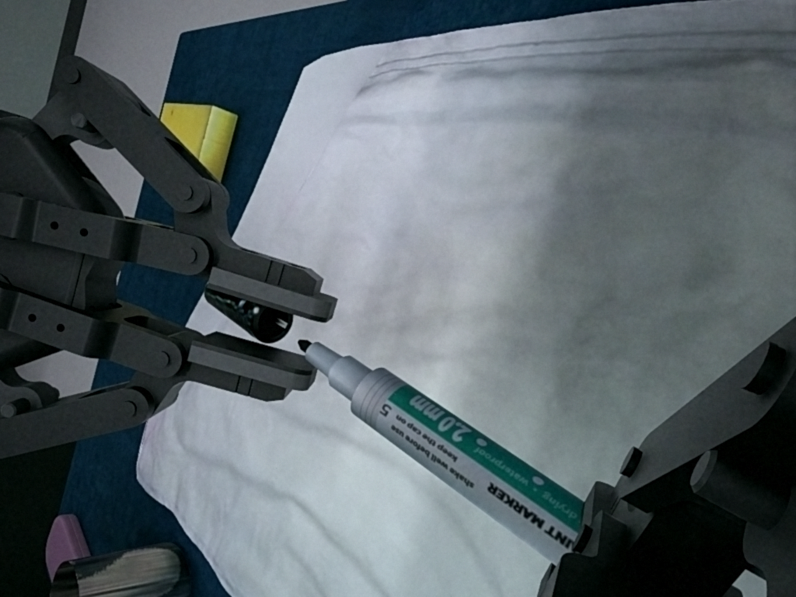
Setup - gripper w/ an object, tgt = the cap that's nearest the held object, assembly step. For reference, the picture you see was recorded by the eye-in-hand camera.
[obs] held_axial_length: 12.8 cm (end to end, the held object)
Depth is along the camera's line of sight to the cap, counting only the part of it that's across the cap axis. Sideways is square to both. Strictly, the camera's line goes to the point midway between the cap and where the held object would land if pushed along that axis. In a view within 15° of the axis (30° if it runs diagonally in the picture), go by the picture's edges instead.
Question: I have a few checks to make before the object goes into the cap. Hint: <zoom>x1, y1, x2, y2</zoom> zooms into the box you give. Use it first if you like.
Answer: <zoom>200, 280, 350, 430</zoom>
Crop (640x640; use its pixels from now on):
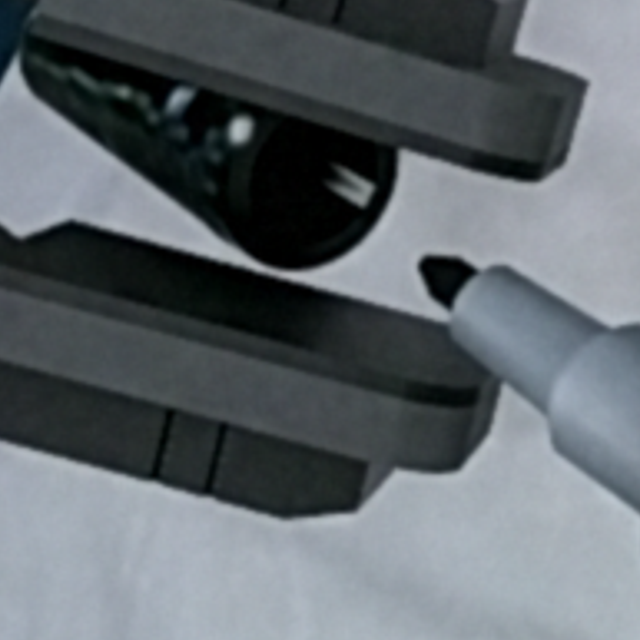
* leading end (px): (424, 262)
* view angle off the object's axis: 54 degrees
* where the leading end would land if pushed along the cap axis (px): (302, 194)
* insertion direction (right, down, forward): [-0.66, -0.25, 0.71]
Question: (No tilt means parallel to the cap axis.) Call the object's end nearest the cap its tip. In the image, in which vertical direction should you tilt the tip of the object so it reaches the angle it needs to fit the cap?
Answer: Down
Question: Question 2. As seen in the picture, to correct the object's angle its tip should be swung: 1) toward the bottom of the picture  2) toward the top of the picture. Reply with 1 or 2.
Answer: 1
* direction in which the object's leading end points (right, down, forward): [-0.75, -0.44, 0.50]
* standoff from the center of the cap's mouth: 18 mm
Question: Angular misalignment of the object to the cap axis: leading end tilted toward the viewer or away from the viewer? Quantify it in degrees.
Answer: toward, 16 degrees
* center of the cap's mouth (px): (314, 176)
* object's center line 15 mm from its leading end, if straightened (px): (537, 326)
